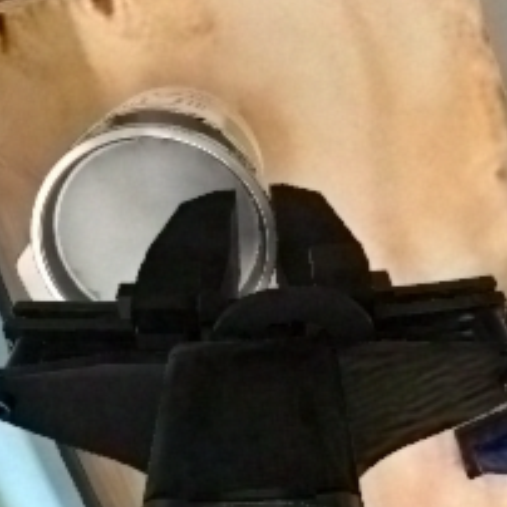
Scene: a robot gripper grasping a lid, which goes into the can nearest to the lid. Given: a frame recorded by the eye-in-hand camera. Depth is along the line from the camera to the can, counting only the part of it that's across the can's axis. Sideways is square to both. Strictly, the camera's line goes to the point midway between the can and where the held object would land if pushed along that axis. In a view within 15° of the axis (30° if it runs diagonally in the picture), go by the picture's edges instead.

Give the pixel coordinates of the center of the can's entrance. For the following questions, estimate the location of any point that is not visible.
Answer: (156, 213)

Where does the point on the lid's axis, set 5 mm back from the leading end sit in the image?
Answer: (153, 239)

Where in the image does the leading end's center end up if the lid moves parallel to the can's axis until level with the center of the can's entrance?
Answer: (161, 219)

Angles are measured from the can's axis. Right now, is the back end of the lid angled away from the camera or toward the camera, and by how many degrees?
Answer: Away from the camera, 5 degrees

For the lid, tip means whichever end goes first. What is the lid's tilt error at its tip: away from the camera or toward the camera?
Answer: The tip is off by 5° toward the camera.

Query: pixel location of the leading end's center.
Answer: (155, 232)

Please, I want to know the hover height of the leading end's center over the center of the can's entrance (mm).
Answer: 12
